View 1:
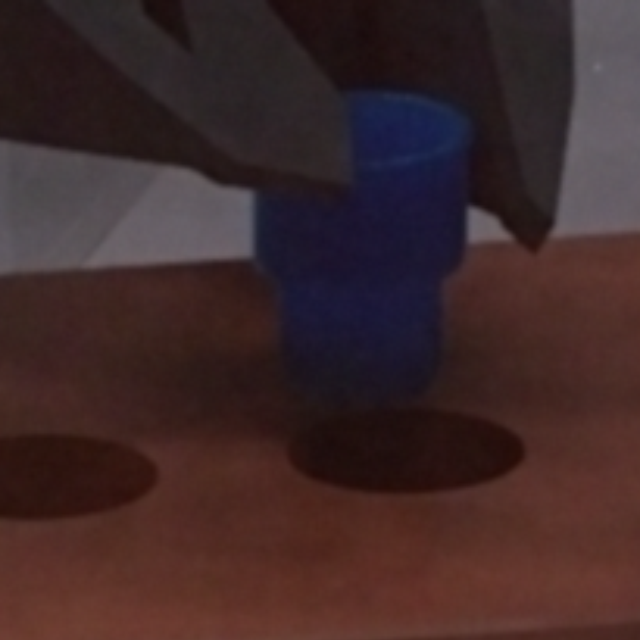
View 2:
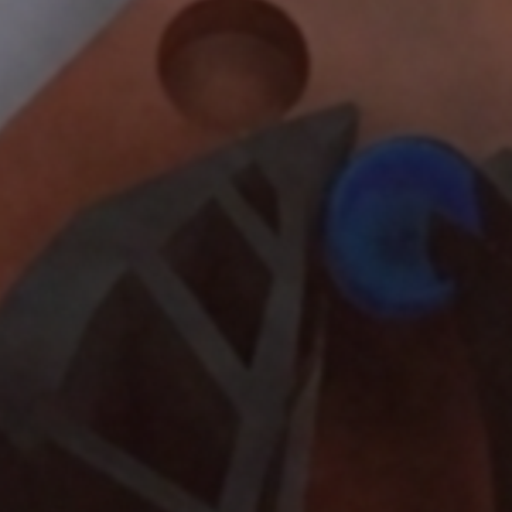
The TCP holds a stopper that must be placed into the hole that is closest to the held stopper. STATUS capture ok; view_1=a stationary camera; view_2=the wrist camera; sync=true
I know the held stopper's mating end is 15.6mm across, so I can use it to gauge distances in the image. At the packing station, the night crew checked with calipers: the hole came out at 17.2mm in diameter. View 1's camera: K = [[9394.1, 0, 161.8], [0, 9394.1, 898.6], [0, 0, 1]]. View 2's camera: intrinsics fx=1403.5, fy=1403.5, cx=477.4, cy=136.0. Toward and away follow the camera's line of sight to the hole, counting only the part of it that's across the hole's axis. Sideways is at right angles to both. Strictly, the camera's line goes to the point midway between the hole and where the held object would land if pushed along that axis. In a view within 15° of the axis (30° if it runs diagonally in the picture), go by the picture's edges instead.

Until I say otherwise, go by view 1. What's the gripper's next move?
Shift the stopper 3.2 mm right and 7.7 mm towards the camera. Then guide it straight in.
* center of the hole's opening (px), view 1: (405, 451)
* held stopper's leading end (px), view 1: (360, 384)
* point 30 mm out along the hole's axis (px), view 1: (402, 53)
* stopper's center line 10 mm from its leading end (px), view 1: (359, 254)
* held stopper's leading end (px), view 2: (386, 268)
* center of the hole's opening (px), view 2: (416, 208)
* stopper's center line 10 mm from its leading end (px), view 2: (399, 244)
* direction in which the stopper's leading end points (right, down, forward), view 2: [-0.19, 0.33, 0.92]
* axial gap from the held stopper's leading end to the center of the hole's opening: 2.3 mm
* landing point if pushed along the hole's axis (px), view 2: (383, 273)
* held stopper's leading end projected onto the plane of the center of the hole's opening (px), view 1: (361, 413)
